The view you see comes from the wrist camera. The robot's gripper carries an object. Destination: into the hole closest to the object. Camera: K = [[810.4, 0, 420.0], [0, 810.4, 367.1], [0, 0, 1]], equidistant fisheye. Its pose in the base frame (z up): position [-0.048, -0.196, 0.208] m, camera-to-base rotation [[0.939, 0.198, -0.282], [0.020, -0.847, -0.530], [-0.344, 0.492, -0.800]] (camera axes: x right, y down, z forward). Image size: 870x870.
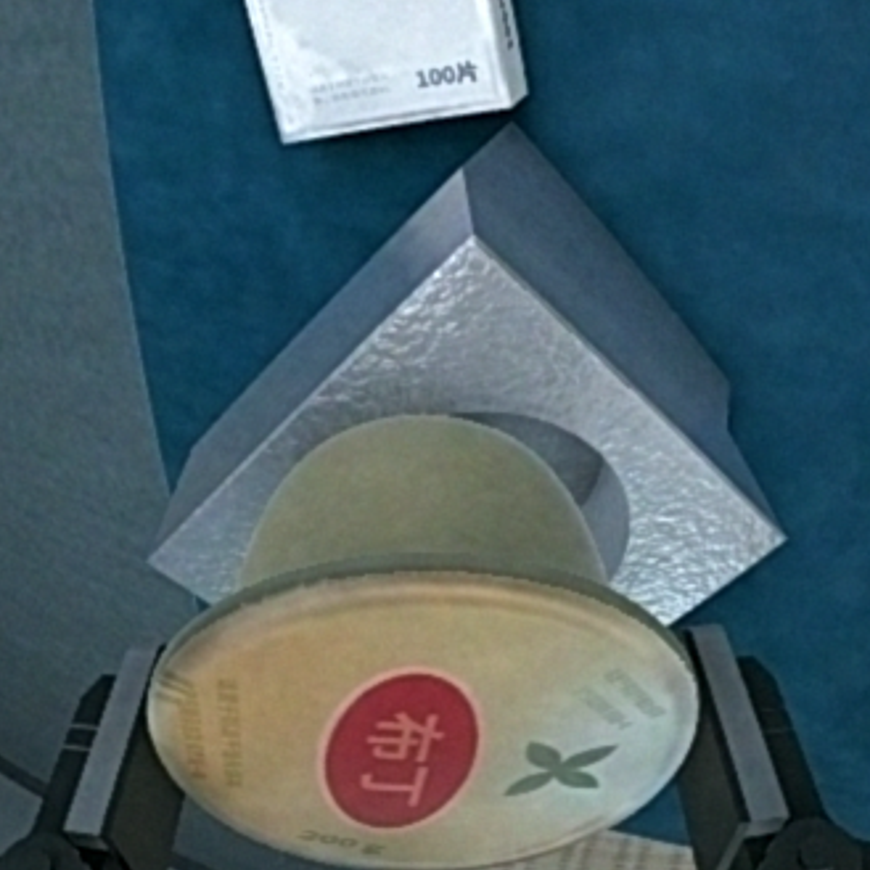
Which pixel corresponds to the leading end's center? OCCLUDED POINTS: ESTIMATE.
(420, 532)
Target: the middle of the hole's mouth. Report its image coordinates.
(478, 542)
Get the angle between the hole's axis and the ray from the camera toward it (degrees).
41
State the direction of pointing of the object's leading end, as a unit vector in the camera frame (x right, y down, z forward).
[-0.01, -0.50, 0.87]
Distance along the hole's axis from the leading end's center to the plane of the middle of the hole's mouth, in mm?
11.5 mm
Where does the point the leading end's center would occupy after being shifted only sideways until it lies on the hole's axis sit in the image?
(481, 581)
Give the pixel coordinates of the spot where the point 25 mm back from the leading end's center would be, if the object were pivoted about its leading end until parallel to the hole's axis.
(420, 631)
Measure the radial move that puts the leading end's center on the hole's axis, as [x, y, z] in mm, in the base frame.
[11.6, -12.3, -3.3]
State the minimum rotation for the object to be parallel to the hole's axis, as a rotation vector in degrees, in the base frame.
[-1, -1, 1]
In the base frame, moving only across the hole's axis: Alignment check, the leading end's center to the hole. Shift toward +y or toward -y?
-y
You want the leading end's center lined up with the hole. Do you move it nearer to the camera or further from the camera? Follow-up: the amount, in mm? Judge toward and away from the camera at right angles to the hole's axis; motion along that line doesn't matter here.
13.2 mm further
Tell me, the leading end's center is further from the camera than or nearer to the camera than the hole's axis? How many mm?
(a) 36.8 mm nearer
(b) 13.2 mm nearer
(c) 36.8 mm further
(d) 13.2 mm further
b
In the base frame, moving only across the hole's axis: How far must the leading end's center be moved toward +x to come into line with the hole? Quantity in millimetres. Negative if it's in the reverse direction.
11.6
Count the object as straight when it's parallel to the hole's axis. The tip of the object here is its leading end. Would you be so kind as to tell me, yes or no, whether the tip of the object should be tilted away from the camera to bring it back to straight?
Yes
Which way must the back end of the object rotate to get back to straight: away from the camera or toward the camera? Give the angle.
Toward the camera, 2°
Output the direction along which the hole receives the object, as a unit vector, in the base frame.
[-0.34, -0.07, -0.94]
